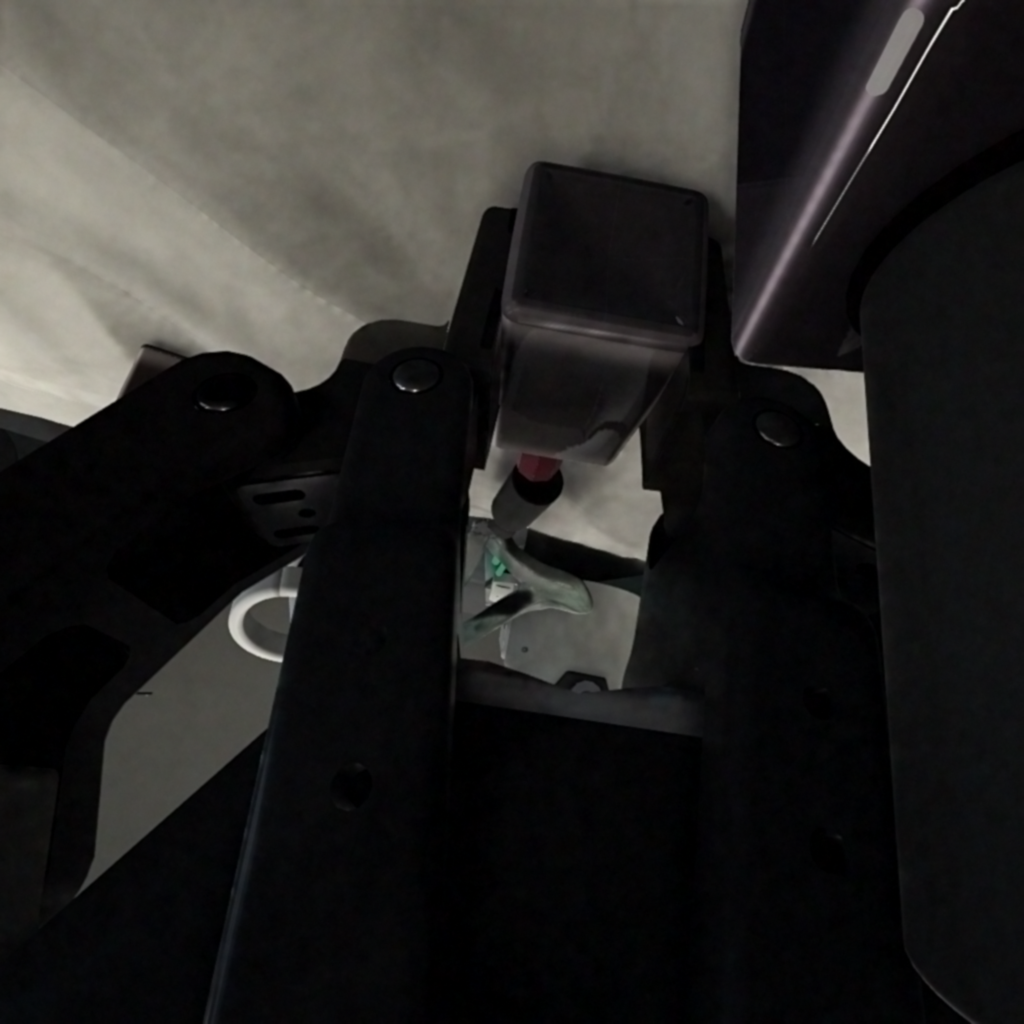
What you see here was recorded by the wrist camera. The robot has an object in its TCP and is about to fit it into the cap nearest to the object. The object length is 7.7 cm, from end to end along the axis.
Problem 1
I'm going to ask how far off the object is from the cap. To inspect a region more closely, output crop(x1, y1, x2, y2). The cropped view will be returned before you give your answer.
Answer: crop(450, 350, 610, 510)
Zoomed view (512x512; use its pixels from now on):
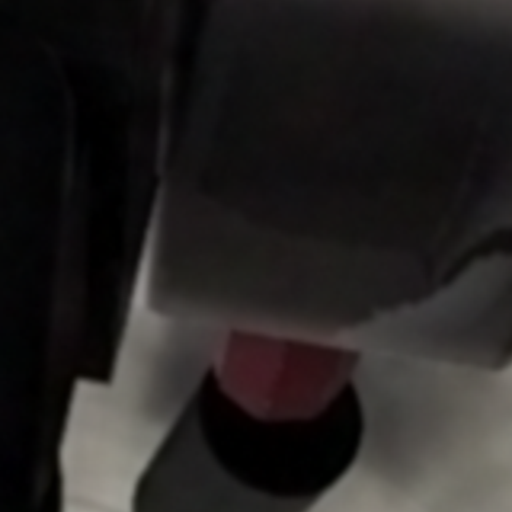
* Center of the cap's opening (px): x=282, y=414
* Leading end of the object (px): x=281, y=356
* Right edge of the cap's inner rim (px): x=352, y=420
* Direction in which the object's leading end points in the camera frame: [-0.08, 0.28, 0.96]

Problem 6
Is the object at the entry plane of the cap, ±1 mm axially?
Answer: No
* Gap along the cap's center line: 13.0 mm
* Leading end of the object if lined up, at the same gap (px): x=322, y=366

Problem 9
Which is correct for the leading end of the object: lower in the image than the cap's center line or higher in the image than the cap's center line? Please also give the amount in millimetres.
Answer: Higher, 0.6 mm

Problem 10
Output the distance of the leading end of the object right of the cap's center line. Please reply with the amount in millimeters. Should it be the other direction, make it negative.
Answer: -3.9

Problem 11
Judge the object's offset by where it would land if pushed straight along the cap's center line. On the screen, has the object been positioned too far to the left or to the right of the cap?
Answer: It has been positioned too far to the left.

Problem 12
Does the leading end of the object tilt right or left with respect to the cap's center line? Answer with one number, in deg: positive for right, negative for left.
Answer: 9

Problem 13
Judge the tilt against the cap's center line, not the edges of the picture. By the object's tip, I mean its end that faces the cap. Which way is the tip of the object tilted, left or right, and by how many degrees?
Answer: Right, 9 degrees

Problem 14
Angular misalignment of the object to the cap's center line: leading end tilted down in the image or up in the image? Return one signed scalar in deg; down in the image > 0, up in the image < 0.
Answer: 0
